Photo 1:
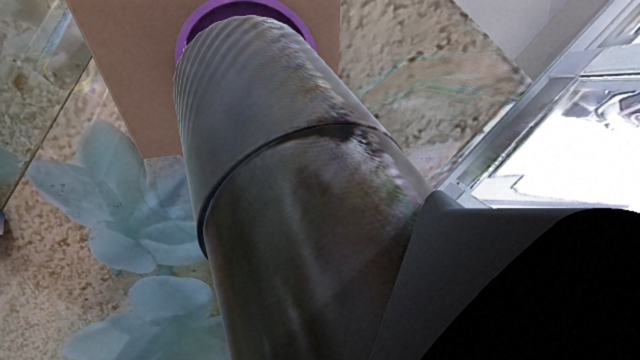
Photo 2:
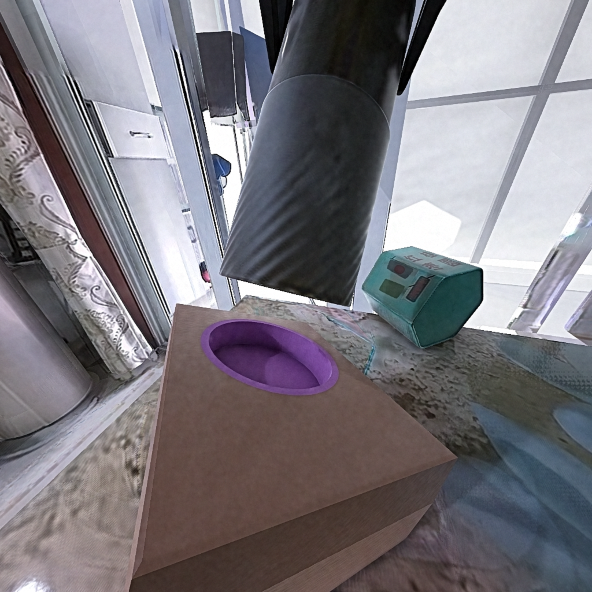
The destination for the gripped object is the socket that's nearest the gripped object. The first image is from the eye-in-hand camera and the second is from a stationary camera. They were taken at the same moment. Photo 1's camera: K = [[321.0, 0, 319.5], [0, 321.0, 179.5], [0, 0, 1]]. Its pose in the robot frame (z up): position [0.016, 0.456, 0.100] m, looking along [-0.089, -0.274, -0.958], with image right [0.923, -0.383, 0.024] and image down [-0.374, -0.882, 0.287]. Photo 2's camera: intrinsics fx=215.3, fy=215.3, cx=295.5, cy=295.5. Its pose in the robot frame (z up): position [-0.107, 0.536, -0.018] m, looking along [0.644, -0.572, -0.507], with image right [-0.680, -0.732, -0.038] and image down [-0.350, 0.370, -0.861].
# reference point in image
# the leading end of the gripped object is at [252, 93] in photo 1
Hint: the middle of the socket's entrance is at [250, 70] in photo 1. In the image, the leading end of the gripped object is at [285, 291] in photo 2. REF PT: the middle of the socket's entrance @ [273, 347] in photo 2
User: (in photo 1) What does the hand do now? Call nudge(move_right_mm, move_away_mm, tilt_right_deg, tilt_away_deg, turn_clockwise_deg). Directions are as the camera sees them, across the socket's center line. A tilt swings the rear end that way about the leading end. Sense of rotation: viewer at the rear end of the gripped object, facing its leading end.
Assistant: nudge(0.3, 3.9, -10, -1, 0)
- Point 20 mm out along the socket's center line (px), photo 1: [251, 84]
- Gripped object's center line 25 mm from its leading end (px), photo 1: [263, 116]
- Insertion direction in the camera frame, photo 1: [-0.20, -0.66, 0.72]
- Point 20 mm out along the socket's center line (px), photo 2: [282, 319]
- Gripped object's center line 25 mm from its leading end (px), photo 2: [295, 251]
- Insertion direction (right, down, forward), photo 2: [-0.31, 0.93, 0.18]
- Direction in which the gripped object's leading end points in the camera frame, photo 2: [-0.24, 0.97, 0.02]
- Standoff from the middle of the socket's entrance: 38.6 mm
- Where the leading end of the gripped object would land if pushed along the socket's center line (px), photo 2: [267, 347]
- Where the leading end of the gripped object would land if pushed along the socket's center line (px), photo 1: [249, 64]
